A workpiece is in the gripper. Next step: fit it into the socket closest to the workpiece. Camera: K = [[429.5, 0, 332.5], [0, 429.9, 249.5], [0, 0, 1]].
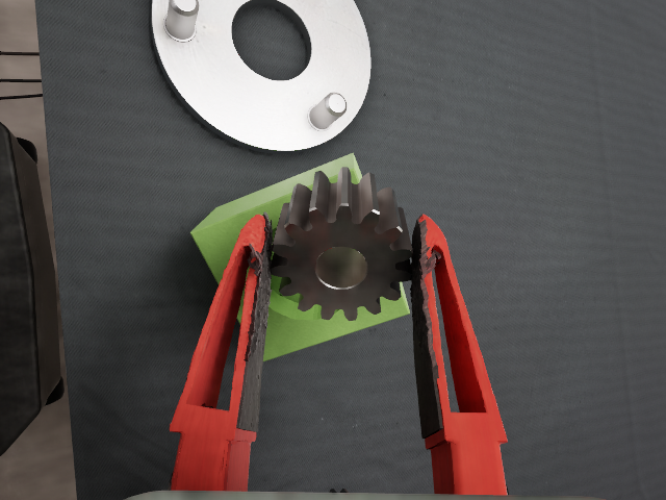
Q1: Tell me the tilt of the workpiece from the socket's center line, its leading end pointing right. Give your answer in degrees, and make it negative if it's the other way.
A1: -2
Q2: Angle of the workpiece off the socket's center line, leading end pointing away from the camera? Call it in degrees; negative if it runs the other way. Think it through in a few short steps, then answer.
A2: If it were straight, the workpiece would be seen about 18° from end-on
It's seen about 30° from end-on
Its tail end leans 30 - 18 = 12° away from the camera, so its leading end points towards the camera
=> -12
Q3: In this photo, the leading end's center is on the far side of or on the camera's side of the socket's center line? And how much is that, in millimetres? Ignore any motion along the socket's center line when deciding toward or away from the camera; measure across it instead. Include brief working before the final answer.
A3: Leading end at [342, 224], socket at [304, 272]
Gap along the axis ≈ 28.5 mm
Pushed straight in, it lands at [343, 202]
Its miss has a component of 74.9 px towards the camera
Scale that way ≈ 2.25 px/mm
Offset = 74.9 / 2.25 = 33.3 mm
=> 33.3 mm to the camera's side
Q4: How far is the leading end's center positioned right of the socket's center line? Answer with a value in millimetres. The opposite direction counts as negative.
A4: 11.3
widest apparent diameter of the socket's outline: 109 px
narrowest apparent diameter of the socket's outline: 99 px
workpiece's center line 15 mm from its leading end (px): [341, 248]
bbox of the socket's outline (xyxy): [250, 220, 358, 320]
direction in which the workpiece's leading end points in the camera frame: [0.03, -0.55, 0.83]
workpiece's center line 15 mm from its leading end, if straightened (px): [341, 239]
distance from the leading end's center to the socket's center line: 35.2 mm
